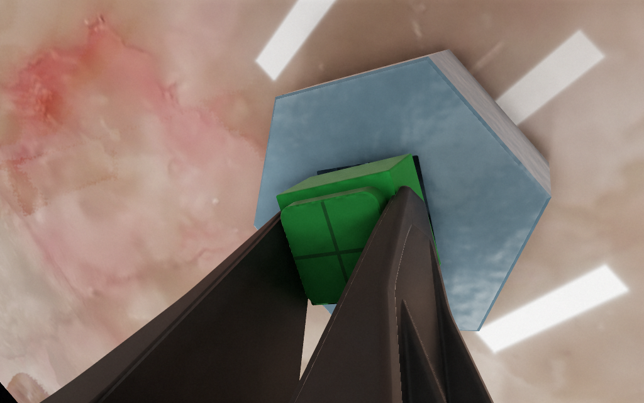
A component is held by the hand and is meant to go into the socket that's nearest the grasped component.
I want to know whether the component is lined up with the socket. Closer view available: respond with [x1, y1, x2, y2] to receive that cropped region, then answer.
[270, 60, 510, 300]
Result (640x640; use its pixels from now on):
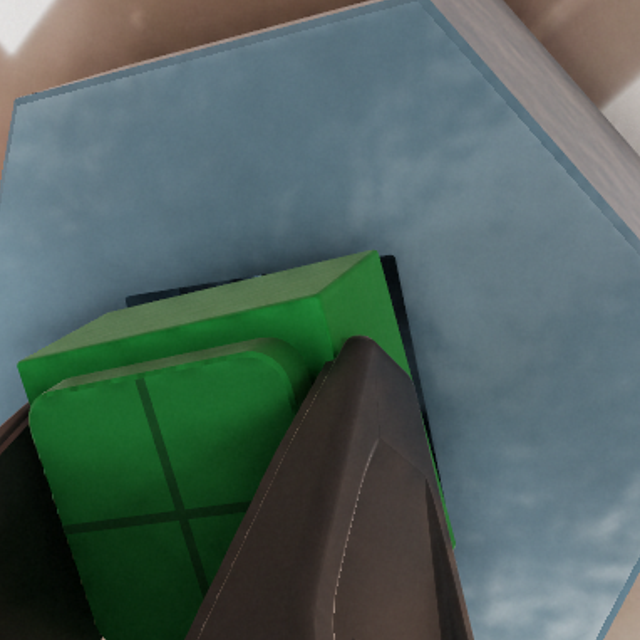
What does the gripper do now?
Swing the component's back end 3° down in the image, pivoting on its leading end. Turn it 4° clockwise, as seen from its back end. Move the component 2.0 mm left and 2.9 mm down in the image. Then push it straight in.
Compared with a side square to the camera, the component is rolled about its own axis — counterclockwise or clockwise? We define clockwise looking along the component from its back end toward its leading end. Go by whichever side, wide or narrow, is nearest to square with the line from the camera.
clockwise
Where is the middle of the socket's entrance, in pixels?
x=283, y=412
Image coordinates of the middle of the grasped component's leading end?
x=274, y=424
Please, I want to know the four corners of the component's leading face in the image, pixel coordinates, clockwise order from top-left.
x=105, y=313, x=377, y=247, x=457, y=546, x=186, y=573
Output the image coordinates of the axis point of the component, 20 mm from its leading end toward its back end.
x=200, y=497
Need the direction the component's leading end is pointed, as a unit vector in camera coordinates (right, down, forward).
[0.44, -0.30, 0.85]
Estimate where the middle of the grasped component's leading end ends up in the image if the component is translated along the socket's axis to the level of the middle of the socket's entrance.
x=301, y=391
